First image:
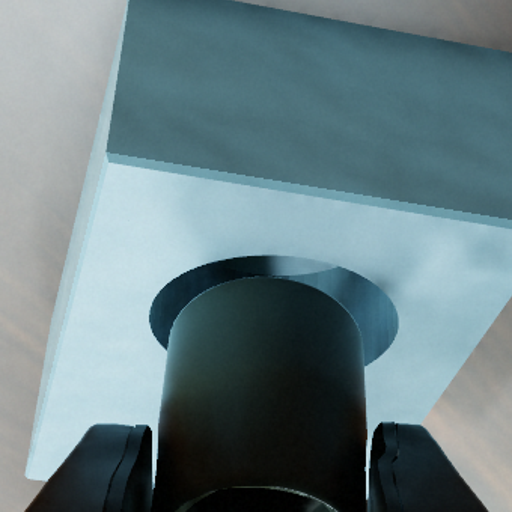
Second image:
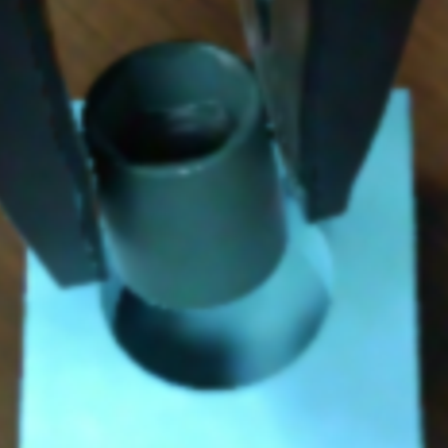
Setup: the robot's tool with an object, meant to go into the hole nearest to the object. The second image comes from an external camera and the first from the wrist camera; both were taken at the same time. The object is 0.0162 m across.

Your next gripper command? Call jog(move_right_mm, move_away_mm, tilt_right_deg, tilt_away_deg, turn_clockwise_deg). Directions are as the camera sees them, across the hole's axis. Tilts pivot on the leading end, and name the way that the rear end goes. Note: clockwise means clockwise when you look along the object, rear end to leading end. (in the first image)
jog(0.6, 2.4, 0, 15, 0)
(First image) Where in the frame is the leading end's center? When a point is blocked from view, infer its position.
x=266, y=345
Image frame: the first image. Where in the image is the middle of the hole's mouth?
x=273, y=324
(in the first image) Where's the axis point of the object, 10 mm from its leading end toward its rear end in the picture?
x=262, y=445
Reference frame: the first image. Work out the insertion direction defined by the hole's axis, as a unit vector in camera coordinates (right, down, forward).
[0.03, -0.69, 0.73]
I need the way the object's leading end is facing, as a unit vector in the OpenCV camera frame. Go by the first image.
[0.02, -0.47, 0.88]
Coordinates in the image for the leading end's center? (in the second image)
x=200, y=243
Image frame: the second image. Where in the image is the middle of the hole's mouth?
x=215, y=280
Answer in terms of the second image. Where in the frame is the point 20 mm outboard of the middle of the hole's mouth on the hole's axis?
x=198, y=185
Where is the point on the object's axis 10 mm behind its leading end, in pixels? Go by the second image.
x=185, y=171
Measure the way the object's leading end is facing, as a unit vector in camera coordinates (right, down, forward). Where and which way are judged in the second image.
[0.18, 0.62, 0.77]
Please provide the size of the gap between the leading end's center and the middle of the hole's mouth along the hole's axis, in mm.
3.3 mm
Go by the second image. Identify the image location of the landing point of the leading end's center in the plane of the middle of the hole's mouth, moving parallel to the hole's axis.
x=203, y=258
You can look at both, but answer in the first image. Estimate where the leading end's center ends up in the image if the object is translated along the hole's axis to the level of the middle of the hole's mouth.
x=267, y=309
